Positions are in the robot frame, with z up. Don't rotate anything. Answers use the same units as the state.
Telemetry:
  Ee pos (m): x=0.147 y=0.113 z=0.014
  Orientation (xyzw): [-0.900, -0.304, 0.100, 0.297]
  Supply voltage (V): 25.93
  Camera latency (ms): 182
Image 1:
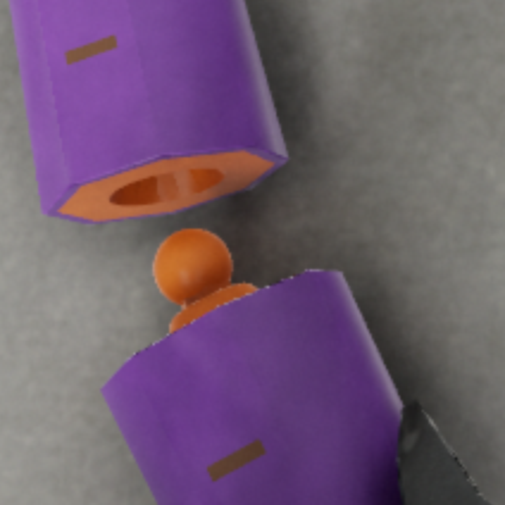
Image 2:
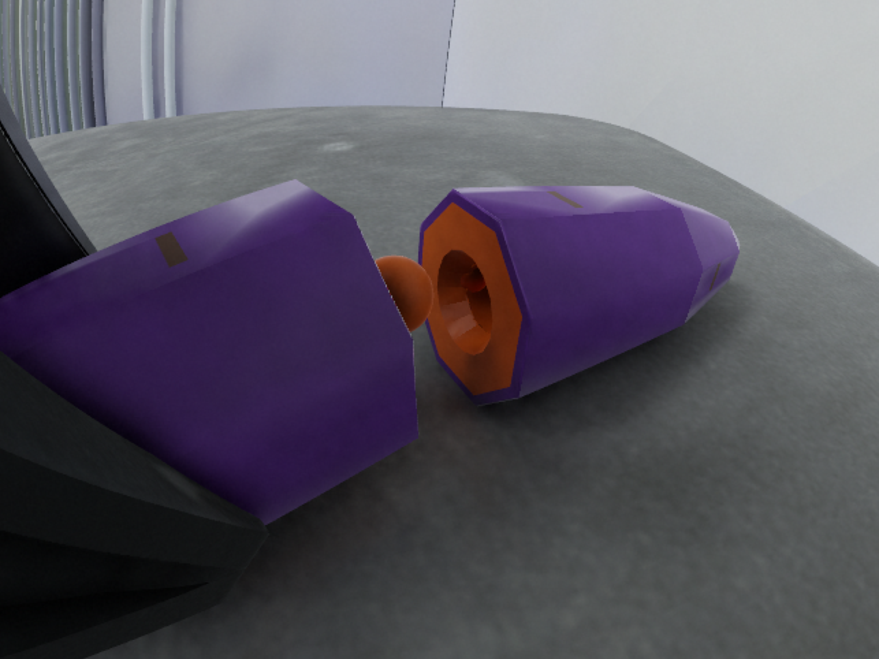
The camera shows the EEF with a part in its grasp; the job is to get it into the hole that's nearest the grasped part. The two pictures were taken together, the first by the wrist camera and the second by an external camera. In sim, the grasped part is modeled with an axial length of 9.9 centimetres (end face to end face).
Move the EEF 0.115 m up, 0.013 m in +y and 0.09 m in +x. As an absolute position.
x=0.237 y=0.126 z=0.129
